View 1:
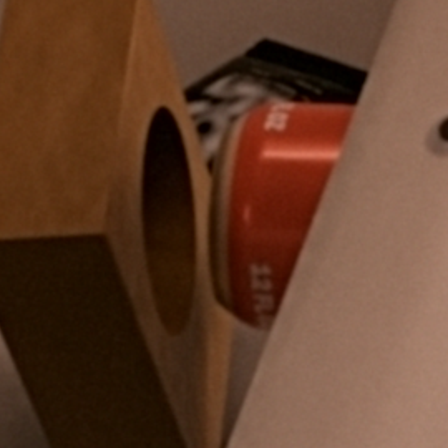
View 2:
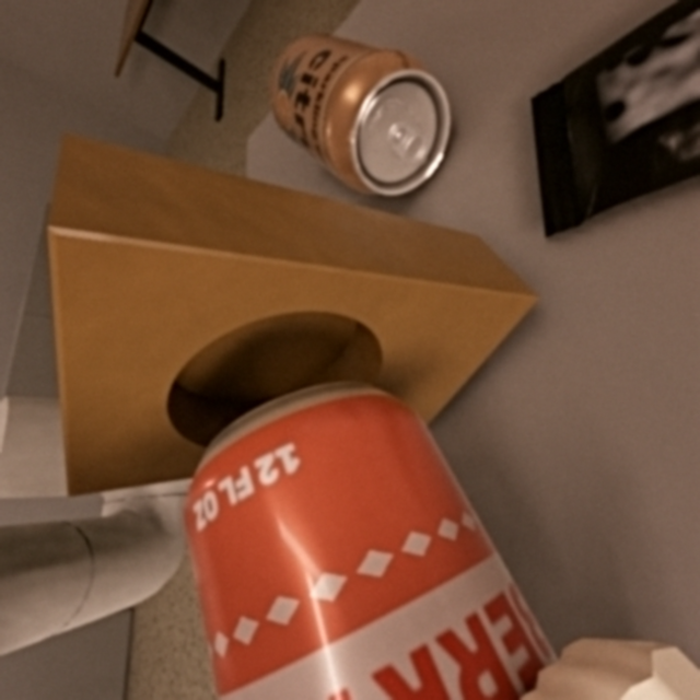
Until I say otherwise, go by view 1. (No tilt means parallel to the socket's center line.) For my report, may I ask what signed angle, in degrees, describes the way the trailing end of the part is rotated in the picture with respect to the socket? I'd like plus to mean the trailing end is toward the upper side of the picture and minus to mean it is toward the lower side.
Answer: -6.4°
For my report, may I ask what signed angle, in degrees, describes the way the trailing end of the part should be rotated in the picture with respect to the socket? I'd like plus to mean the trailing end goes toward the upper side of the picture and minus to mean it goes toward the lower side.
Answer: +6.4°
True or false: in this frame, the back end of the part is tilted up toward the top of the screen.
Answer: False
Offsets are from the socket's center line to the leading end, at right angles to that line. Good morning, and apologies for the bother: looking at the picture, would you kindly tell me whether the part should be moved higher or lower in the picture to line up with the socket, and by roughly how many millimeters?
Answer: Lower, by 1 mm
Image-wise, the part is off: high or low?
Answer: High
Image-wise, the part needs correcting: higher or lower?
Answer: Lower
